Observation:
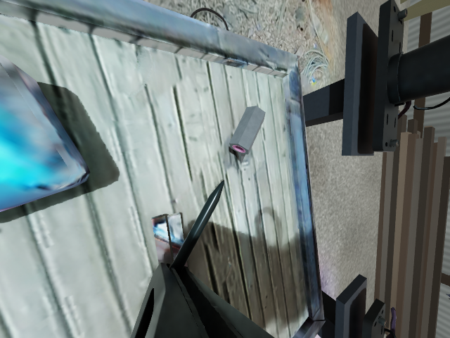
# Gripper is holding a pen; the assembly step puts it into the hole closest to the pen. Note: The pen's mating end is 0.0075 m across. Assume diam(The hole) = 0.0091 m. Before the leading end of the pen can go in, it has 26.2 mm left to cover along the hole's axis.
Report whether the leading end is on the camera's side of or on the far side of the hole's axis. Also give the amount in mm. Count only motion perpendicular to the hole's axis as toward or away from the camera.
3.1 mm to the camera's side
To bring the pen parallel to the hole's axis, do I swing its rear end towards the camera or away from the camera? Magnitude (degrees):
4° towards
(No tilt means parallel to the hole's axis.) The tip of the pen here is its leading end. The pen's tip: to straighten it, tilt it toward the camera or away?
Away, by 4°.
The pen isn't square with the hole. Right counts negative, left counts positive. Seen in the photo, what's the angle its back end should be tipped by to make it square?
-3°
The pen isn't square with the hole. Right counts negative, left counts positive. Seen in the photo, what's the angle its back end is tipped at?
3°
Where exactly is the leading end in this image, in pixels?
[224, 179]
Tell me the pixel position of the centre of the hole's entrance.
[238, 149]
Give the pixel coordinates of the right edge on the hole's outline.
[244, 151]
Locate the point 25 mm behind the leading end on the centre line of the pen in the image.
[206, 212]
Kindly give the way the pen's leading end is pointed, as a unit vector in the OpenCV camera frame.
[0.48, -0.87, 0.11]
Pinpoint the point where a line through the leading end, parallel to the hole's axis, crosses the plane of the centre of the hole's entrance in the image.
[239, 147]
